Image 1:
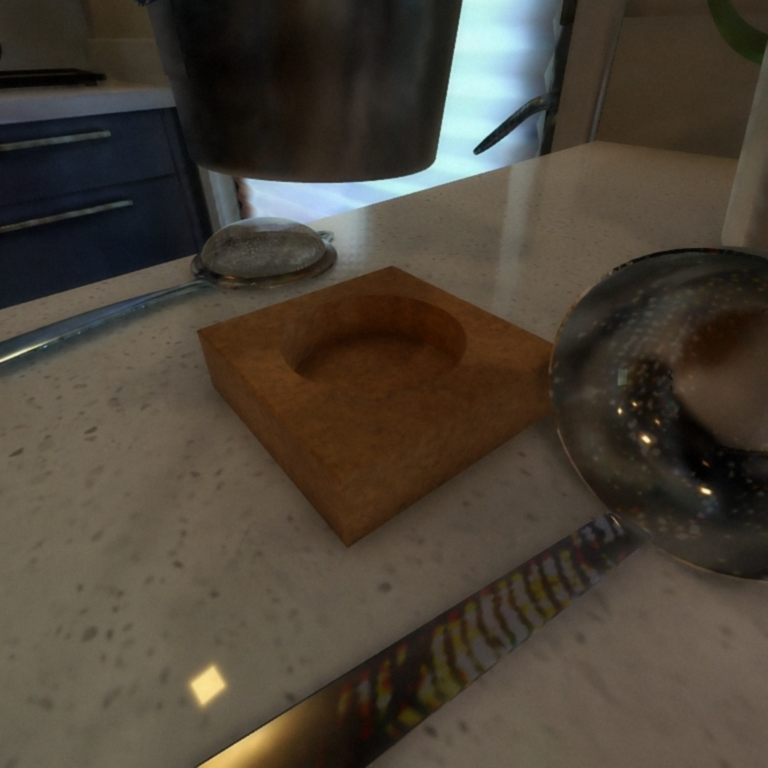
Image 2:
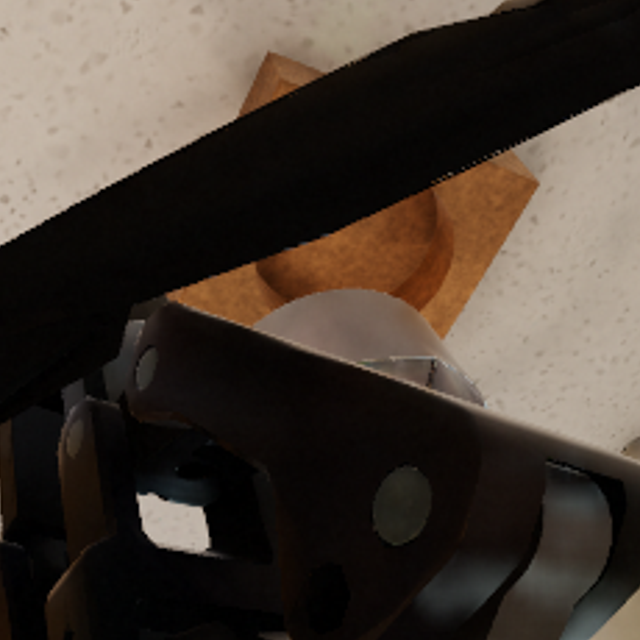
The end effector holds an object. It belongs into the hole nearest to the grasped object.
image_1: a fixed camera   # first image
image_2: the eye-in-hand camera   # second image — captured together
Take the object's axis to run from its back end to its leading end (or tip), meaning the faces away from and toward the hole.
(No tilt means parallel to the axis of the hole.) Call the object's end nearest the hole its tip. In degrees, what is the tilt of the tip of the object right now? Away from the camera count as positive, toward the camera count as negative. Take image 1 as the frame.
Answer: -2°
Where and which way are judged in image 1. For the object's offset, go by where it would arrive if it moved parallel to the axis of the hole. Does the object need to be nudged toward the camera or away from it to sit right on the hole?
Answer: Away from it
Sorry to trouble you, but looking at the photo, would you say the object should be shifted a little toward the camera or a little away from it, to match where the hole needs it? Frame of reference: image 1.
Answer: away
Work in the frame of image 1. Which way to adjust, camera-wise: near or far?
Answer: Far.
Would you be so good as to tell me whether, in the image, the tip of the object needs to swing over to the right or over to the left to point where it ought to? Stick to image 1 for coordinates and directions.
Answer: It needs to swing 3° over to the right.
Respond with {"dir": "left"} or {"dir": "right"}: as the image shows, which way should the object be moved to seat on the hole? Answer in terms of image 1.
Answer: {"dir": "right"}
